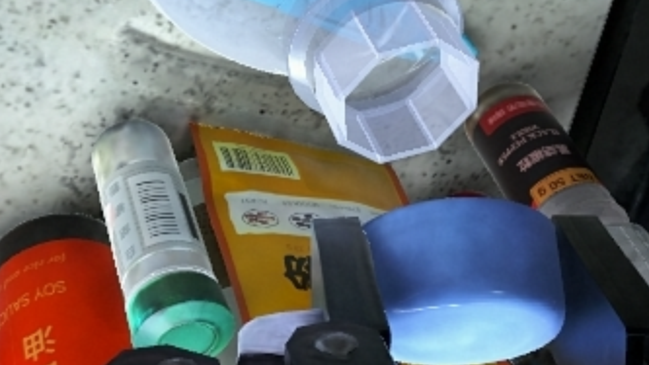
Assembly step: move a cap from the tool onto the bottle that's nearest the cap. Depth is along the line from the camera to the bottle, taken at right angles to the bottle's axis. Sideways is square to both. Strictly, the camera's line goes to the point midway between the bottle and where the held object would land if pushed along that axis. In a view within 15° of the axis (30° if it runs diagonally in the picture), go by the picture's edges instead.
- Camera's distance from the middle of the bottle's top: 18.3 cm

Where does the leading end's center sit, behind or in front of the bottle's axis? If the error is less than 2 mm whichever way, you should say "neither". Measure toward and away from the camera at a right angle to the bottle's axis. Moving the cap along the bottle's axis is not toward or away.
Behind
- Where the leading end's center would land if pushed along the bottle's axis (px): [398, 146]
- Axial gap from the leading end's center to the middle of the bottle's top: 22.6 mm

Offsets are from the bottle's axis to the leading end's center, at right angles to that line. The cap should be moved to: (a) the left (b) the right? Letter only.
b

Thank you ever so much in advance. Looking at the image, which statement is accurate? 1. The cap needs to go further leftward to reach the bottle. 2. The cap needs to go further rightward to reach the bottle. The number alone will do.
2
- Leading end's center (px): [450, 241]
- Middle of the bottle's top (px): [408, 103]
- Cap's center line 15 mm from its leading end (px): [461, 334]

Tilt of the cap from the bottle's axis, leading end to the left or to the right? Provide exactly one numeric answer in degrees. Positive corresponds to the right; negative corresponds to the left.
21

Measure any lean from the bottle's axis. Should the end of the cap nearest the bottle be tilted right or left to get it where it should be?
left

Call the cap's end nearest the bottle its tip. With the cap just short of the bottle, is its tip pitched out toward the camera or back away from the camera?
Out toward the camera

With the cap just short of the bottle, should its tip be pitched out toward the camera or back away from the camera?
Back away from the camera
